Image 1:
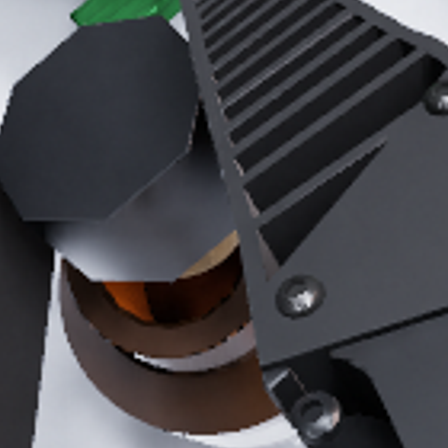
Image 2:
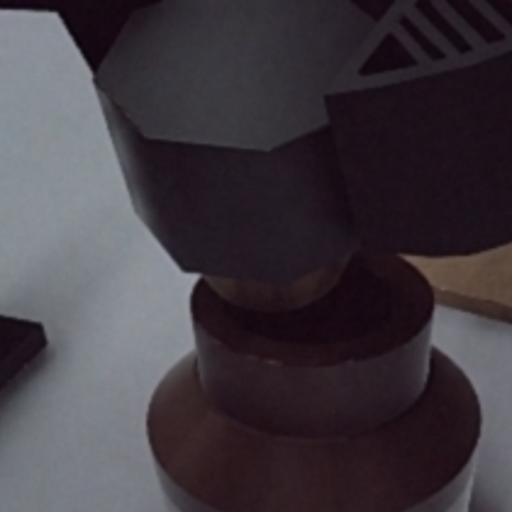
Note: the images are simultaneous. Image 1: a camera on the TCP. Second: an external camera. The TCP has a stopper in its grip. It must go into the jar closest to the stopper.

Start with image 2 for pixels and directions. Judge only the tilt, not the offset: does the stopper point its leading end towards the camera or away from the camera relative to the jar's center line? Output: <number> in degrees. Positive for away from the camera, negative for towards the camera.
+15.2

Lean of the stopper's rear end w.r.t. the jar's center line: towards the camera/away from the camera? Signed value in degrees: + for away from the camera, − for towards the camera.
-15.2

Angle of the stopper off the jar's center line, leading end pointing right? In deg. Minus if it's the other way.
+3.0

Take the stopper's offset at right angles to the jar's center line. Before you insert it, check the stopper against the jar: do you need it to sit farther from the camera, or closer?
Closer

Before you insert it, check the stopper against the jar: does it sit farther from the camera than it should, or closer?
Farther

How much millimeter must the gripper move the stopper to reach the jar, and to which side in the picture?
5 mm to the right
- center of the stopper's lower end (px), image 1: [189, 217]
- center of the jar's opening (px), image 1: [167, 245]
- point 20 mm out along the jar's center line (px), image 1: [125, 207]
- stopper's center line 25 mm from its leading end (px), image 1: [107, 130]
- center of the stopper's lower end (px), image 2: [275, 260]
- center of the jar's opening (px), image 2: [313, 292]
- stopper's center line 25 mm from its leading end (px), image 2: [251, 90]
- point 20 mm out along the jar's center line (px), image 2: [309, 148]
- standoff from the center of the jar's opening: 4 mm
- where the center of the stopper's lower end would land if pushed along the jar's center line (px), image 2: [277, 287]
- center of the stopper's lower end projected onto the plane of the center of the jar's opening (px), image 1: [197, 225]
